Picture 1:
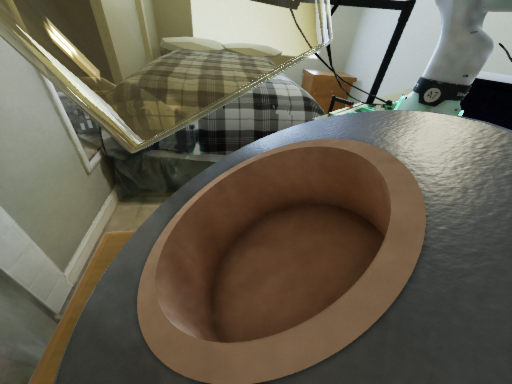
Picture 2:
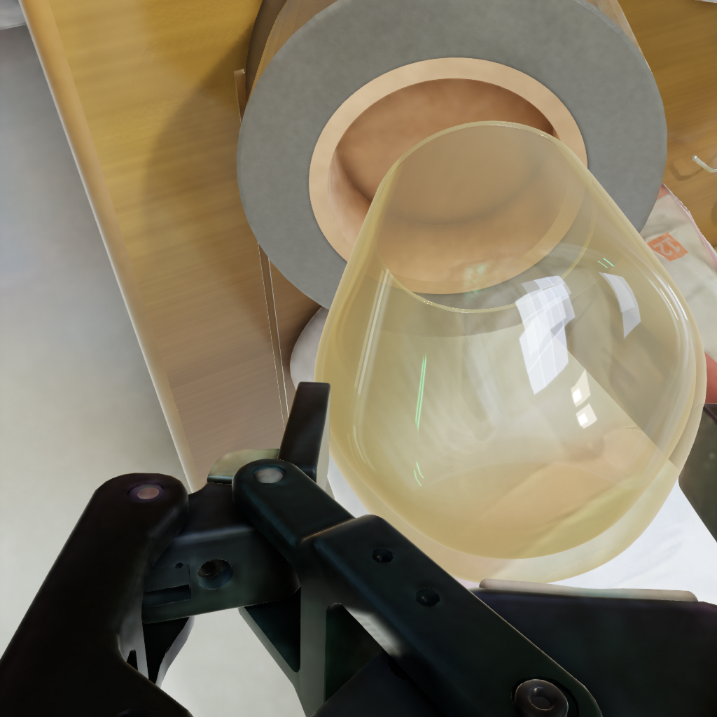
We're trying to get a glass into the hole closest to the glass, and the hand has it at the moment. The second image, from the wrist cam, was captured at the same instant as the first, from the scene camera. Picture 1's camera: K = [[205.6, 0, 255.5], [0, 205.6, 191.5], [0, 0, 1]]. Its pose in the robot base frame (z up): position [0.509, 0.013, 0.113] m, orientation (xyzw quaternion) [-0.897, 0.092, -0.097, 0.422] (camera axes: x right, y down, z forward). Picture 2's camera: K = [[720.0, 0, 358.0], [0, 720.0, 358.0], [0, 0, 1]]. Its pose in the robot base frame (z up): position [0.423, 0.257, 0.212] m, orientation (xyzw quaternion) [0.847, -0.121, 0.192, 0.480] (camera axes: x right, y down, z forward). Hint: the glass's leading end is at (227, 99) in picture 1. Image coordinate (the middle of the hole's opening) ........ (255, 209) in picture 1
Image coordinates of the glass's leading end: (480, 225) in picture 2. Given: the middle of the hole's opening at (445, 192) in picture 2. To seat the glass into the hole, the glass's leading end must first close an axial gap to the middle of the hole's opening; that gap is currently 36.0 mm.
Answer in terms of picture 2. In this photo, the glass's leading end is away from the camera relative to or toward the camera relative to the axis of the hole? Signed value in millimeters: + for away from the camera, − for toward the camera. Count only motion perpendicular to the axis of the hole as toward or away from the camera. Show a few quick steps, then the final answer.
Picture 2: leading end at (480, 225), hole at (445, 192)
Picture 1: leading end at (227, 99), hole at (255, 209)
Let g be the gap along the axis, d the offset away from picture 2's camera, and s the offset to the right in picture 2
s ≈ 10.8 mm
In picture 2 it looks 10.9 mm out along the axis: 0.57 g + 0.82 d - 0.03 s = 10.9
In picture 1 it looks 36.1 mm out along the axis: 0.83 g - 0.56 d = 36.1
Solving: g = 35.9 mm, d = -11.3 mm
Answer: -11.3

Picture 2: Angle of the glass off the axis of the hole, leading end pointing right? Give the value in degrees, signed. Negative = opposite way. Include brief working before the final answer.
Leading end at (480, 225)
50 mm back along its center line: (495, 332)
If it were straight, that would be at (492, 342)
The difference has a component of 2.8 px right
At about 3.9 px/mm, that's 2.8 / 3.9 = 0.7 mm
Its rear end leans asin(0.7 / 50) = 1° that way, so its leading end points left
Answer: -1

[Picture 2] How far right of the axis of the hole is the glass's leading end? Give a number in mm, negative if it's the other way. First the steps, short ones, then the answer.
Leading end at (480, 225), hole at (445, 192)
Gap along the axis ≈ 36.0 mm
Pushed straight in, it lands at (474, 161)
Its miss has a component of 31.2 px right
Scale that way ≈ 2.9 px/mm
Offset = 31.2 / 2.9 = 10.8 mm
Answer: 10.8

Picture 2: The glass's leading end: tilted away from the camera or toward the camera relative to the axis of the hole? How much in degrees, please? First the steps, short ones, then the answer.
Leading end at (480, 225)
50 mm back along its center line: (495, 332)
If it were straight, that would be at (492, 342)
The difference has a component of 9.5 px toward the camera
At about 2.66 px/mm, that's 9.5 / 2.66 = 3.6 mm
Its rear end leans asin(3.6 / 50) = 4° that way, so its leading end points away from the camera
Answer: 4 degrees away

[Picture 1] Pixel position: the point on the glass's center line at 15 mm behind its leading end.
(202, 50)

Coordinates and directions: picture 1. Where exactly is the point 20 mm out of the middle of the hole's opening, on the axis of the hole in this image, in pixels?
(229, 165)

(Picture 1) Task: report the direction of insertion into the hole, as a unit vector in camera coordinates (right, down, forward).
[0.43, 0.75, 0.50]

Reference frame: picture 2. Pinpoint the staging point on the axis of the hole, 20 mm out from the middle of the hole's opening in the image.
(447, 226)

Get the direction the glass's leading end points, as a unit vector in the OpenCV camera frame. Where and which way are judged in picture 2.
[0.05, -0.69, 0.73]

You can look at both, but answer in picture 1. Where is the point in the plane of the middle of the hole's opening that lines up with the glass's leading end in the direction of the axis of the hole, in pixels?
(269, 182)

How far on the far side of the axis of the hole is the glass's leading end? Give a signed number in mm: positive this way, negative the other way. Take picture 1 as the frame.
12.1
